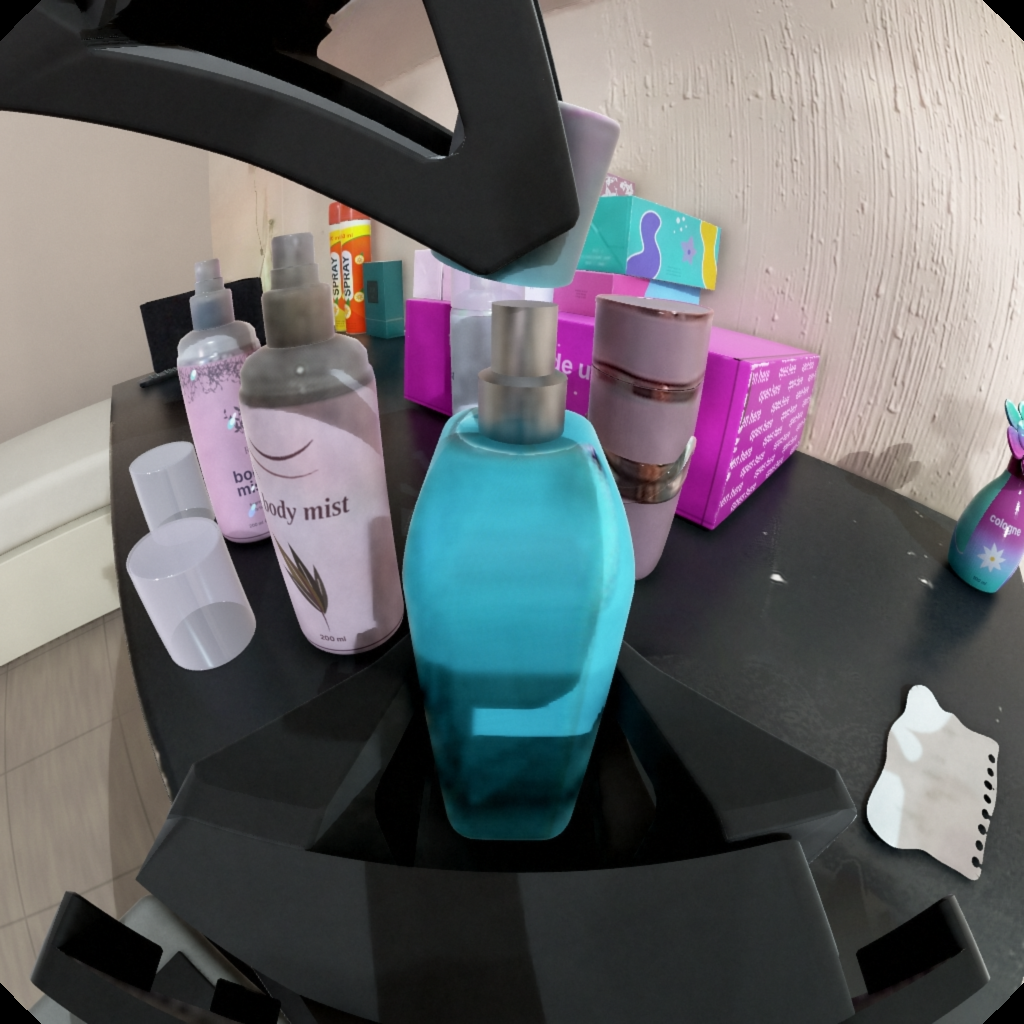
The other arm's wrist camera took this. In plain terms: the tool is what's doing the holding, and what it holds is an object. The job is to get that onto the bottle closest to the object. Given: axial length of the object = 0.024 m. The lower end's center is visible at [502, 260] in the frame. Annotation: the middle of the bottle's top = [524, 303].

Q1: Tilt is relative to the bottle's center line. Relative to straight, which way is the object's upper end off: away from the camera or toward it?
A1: Its upper end is off toward the camera.

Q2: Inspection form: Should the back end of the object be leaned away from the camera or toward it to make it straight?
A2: The back end should be leaned 14° away from the camera.

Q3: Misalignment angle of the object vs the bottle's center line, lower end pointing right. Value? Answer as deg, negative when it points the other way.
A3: -12
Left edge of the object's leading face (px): [431, 246]
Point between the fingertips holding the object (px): [540, 234]
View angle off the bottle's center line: 83°
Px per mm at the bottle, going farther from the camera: 0.8
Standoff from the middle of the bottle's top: 6.6 mm
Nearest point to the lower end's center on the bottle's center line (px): [525, 260]
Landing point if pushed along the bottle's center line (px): [501, 303]
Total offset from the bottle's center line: 3.5 mm
